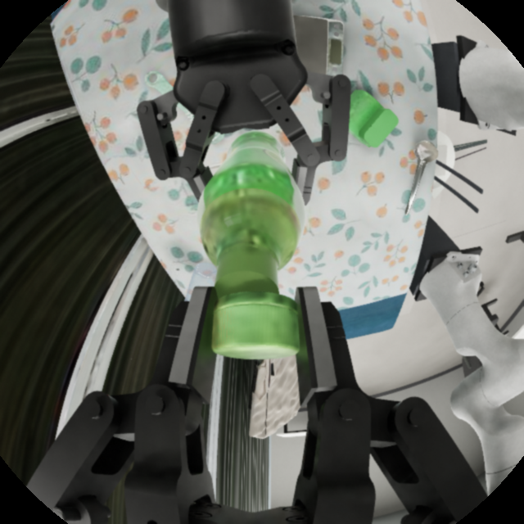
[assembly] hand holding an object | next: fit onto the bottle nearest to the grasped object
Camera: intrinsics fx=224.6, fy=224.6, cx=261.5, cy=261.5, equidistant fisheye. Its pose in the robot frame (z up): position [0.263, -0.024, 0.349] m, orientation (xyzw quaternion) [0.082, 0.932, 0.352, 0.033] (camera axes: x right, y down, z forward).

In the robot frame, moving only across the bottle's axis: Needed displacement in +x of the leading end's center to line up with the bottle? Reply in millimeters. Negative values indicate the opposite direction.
+3.8
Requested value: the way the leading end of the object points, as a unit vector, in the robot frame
[-0.05, -0.27, -0.96]
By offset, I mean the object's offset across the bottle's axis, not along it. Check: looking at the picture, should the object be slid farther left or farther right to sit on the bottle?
Farther left
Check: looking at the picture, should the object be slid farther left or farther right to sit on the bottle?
Farther left
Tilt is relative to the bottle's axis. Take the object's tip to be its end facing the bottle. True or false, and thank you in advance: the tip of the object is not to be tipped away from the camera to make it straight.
False
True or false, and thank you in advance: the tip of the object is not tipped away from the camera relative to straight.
True
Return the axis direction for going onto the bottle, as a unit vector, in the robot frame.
[0.00, 0.00, -1.00]
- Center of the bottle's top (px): [246, 295]
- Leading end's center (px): [256, 308]
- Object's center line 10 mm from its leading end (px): [255, 335]
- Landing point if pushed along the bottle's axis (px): [256, 295]
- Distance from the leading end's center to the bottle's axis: 3.9 mm
